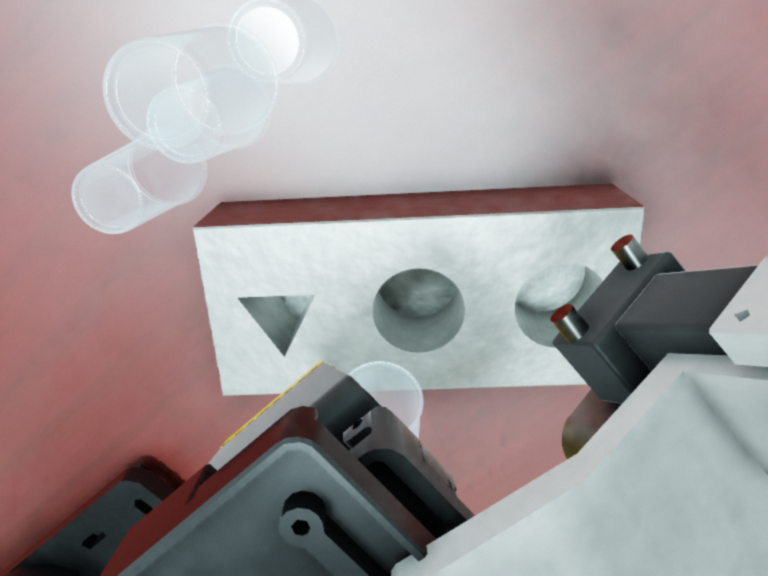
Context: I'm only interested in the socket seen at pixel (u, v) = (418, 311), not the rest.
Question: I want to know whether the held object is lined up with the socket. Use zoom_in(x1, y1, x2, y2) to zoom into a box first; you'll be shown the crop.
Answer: zoom_in(230, 186, 620, 576)
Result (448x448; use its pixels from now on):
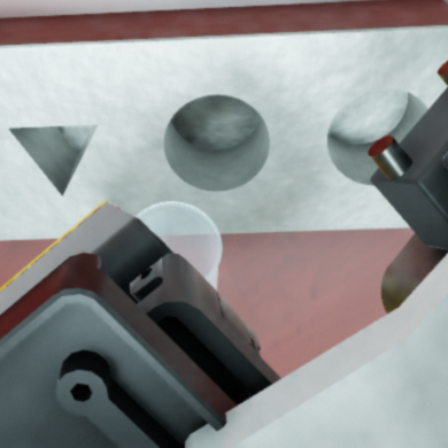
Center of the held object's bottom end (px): (172, 247)
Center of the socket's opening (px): (216, 144)
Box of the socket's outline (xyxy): [164, 94, 269, 191]
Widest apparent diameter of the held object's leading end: 99 px
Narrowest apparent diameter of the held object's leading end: 91 px
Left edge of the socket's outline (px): (163, 143)
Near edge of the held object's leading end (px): (173, 200)
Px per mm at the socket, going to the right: 3.1
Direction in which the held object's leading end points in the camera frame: [0.03, -0.24, 0.97]
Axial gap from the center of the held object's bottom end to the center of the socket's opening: 15.8 mm
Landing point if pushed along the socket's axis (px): (174, 222)

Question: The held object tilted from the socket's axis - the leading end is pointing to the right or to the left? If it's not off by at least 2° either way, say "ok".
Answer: ok

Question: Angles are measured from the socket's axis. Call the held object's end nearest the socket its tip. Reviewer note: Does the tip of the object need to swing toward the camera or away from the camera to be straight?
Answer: The tip needs to swing 8° toward the camera.

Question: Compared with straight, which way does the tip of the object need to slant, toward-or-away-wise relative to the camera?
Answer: Toward the camera

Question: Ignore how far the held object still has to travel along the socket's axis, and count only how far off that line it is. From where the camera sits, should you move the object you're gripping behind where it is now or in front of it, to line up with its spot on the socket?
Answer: In front

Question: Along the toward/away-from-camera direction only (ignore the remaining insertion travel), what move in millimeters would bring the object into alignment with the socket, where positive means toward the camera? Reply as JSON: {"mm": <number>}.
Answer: {"mm": 29.5}
